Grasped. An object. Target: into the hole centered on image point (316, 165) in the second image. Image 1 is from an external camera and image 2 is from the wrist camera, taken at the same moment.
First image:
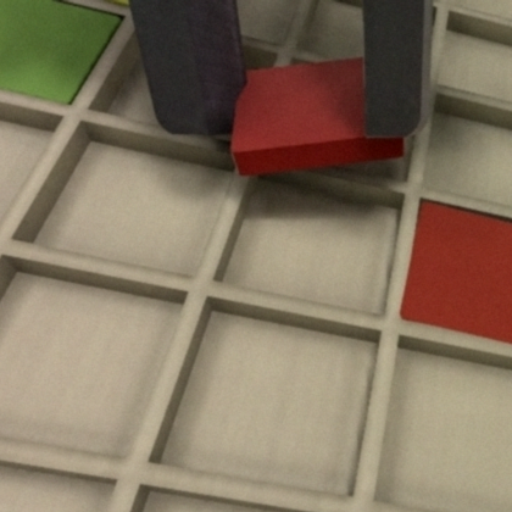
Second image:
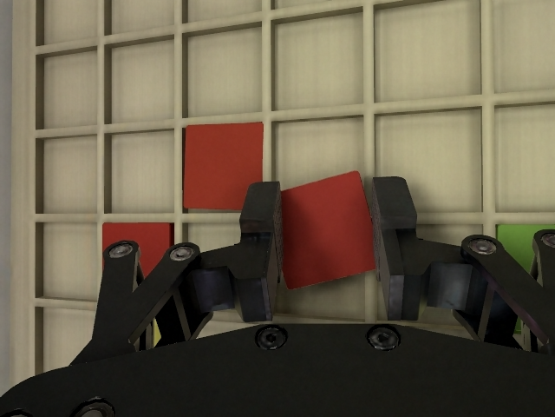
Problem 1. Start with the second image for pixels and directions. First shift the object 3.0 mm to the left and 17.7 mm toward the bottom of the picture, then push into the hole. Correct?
No. That move goes the wrong way. Swing the object's rear end 12° to the left and 7° toward the top of the picture, pivoting on its leading end. Roll it 14° clockwise, as seen from its rear end. Move the object 3.0 mm to the left and 17.7 mm toward the top of the picture. Then push it straight in.
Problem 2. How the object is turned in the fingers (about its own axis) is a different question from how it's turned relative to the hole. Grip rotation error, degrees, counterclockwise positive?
+13°
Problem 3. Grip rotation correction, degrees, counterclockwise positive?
-13°
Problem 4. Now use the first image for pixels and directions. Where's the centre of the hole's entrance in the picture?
[316, 233]
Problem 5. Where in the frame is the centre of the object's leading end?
[319, 124]
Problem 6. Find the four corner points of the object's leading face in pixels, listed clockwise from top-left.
[246, 96], [387, 79], [405, 156], [238, 176]
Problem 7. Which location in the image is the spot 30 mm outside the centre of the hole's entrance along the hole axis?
[313, 11]
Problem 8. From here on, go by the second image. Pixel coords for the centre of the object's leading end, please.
[322, 229]
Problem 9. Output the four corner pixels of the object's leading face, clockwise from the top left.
[262, 195], [357, 169], [382, 264], [288, 287]
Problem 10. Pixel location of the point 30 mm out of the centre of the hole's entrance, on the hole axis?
[283, 151]
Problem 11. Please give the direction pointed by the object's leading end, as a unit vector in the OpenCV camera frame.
[0.11, -0.12, 0.99]
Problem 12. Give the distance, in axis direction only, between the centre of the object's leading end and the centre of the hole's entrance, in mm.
5.7
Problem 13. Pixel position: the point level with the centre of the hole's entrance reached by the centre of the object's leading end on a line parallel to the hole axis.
[327, 228]
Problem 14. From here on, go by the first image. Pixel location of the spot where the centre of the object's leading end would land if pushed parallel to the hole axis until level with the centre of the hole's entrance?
[319, 155]
